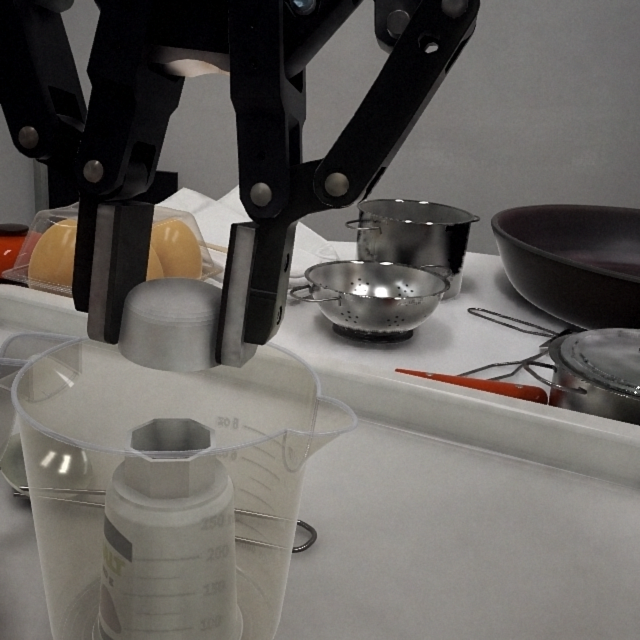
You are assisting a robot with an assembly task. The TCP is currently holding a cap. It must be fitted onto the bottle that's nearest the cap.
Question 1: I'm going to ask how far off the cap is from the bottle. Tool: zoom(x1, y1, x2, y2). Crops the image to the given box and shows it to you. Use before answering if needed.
zoom(20, 250, 300, 530)
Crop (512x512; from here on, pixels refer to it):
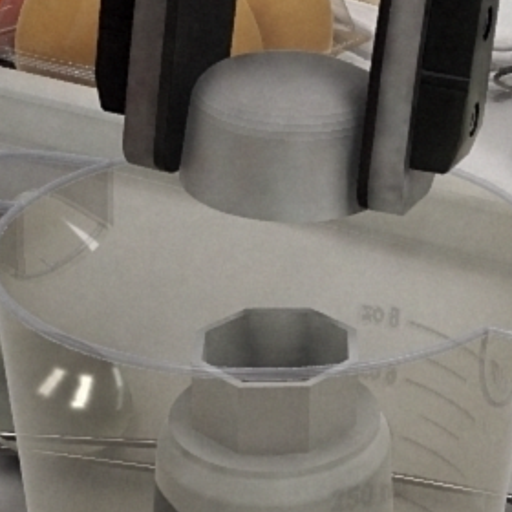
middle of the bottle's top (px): (276, 345)
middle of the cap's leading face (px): (288, 174)
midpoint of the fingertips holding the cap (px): (286, 177)
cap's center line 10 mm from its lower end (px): (291, 113)
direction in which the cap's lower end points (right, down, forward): [-0.11, 0.92, 0.38]
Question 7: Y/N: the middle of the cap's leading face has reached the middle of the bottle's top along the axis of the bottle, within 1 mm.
no
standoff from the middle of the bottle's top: 25.3 mm
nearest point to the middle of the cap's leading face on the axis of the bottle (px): (278, 192)
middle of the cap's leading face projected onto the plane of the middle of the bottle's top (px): (286, 323)
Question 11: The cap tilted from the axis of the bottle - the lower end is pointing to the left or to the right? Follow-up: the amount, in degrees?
1° left
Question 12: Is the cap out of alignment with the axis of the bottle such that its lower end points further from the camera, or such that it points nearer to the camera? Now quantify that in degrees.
3° further
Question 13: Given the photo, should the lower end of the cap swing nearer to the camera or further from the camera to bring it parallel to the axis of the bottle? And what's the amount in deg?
3° nearer
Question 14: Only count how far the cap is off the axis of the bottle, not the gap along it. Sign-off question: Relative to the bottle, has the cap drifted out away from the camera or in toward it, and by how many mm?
Out away from the camera, 7.0 mm
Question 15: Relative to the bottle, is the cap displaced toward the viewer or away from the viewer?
Away from the viewer
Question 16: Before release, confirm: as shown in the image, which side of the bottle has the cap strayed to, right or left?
Right
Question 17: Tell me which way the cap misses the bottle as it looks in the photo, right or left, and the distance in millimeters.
Right, 1.4 millimeters
